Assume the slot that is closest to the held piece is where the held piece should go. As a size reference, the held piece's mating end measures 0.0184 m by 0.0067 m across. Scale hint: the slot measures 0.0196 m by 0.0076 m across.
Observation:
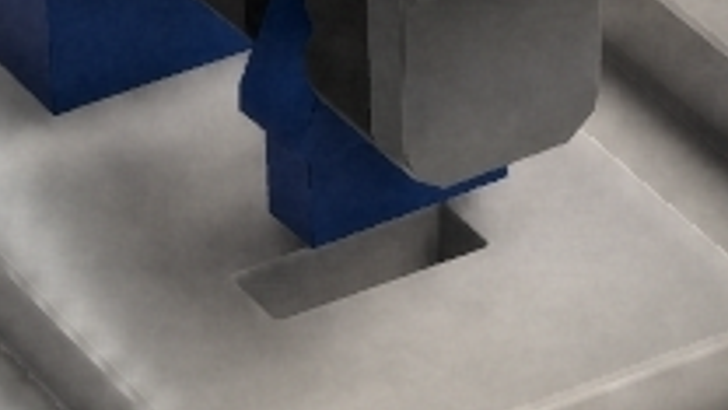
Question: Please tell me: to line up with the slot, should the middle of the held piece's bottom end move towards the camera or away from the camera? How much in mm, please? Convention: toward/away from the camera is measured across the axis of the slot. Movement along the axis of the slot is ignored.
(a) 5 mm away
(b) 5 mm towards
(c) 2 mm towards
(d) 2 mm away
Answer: b
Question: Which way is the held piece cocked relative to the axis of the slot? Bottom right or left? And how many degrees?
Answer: 0 degrees
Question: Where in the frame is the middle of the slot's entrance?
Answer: (359, 259)
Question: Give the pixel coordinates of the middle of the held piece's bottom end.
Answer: (388, 193)
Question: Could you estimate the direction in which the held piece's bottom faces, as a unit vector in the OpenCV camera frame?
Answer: [0.07, 0.83, 0.55]
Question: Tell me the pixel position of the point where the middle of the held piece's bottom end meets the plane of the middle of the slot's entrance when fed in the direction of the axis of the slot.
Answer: (389, 221)
